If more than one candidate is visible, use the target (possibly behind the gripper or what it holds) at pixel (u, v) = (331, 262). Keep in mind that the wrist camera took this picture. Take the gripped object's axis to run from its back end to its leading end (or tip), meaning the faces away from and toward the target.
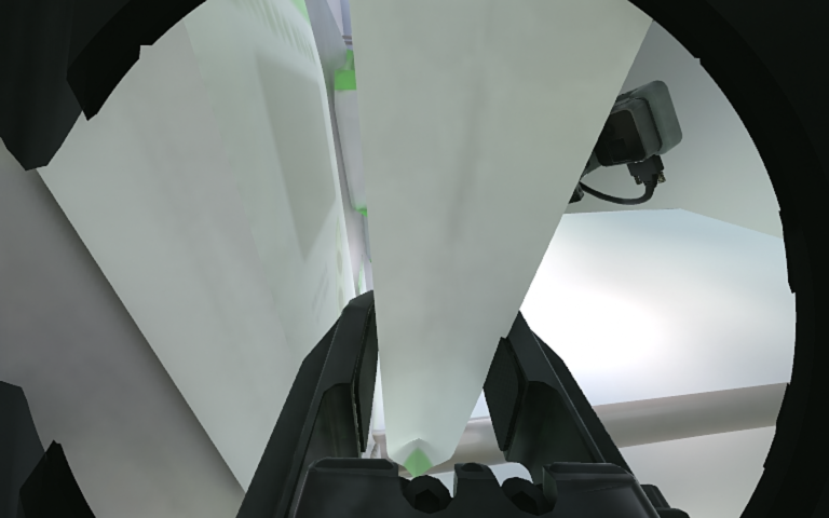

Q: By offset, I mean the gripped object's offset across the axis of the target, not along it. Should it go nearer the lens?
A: No

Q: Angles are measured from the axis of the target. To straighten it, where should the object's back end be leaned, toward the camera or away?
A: It should be leaned away from the camera.

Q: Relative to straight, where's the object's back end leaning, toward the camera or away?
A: It's leaning toward the camera.

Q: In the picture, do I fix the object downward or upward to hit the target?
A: Fix it downward in the picture.

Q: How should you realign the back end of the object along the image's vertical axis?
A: Tilt it up
